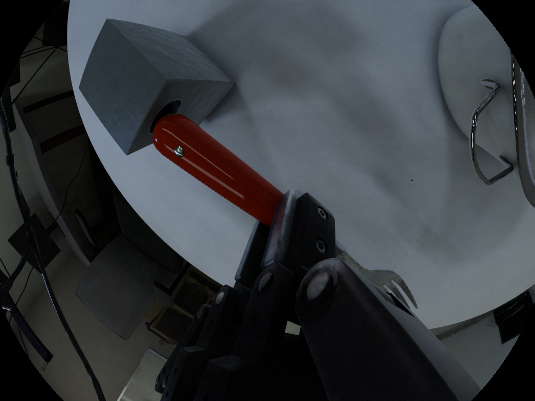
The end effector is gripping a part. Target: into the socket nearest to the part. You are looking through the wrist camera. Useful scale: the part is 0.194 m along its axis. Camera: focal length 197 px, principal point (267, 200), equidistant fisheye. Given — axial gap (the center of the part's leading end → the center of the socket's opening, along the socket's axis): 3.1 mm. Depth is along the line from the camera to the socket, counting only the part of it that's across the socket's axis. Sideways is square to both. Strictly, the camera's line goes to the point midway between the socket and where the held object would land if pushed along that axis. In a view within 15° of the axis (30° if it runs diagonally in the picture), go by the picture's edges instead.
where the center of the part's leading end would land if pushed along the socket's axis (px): (153, 119)
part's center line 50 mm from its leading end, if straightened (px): (239, 210)
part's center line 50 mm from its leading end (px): (254, 193)
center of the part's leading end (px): (158, 124)
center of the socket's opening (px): (164, 117)
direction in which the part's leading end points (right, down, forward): [-0.78, -0.57, -0.26]
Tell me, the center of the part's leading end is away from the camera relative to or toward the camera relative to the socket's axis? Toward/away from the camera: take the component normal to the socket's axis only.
toward
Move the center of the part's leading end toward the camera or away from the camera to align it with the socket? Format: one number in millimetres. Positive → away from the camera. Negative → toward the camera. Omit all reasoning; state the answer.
6.4
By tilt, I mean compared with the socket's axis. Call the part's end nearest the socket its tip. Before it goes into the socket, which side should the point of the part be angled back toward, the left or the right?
It should be angled back toward the right.
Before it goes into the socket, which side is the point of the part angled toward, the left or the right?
It's angled toward the left.
